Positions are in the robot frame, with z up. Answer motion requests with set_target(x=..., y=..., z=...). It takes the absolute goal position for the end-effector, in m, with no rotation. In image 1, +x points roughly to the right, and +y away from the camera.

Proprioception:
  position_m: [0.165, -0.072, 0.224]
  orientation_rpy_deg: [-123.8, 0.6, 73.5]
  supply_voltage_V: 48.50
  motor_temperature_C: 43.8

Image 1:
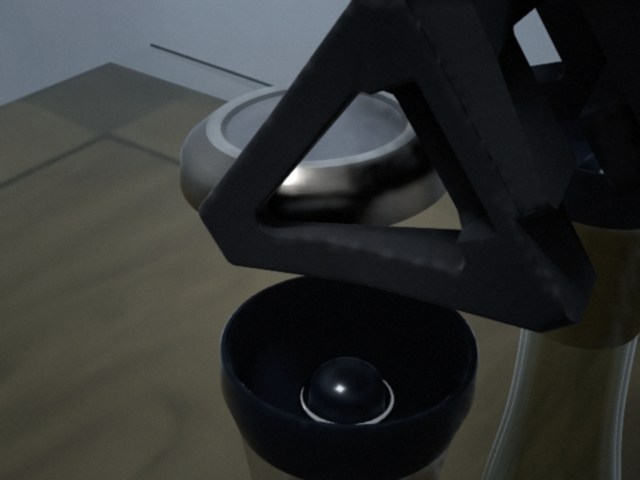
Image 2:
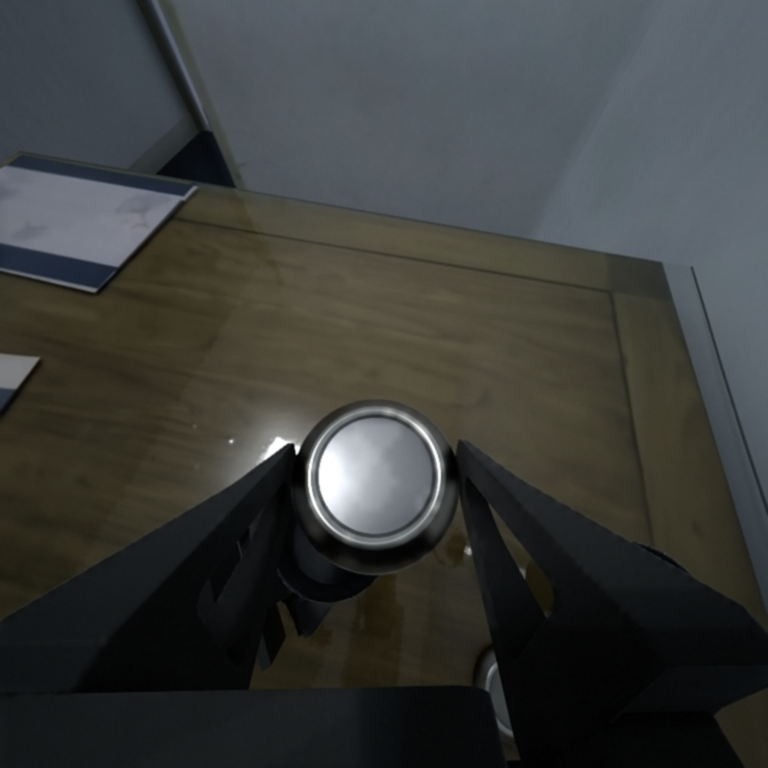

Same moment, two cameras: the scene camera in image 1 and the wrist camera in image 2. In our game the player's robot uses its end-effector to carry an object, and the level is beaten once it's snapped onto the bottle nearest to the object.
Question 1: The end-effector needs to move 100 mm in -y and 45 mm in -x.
set_target(x=0.120, y=-0.172, z=0.224)
